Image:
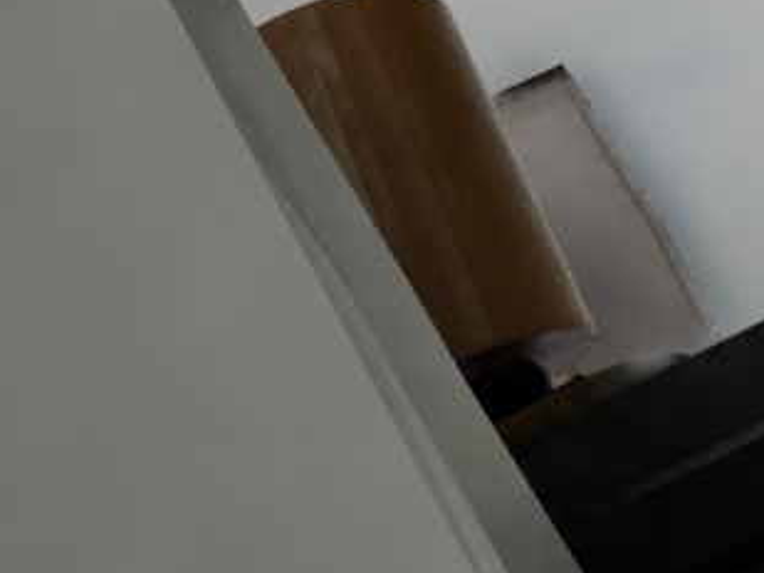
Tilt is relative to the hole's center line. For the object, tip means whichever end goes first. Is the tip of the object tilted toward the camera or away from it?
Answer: toward
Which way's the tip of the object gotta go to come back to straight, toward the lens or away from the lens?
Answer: Away
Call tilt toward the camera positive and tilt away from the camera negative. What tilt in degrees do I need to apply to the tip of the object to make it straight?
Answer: -3°
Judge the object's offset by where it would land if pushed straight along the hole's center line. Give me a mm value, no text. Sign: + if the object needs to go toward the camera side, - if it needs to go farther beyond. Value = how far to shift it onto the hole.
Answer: -1.9
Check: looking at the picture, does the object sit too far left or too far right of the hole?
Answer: Too far right
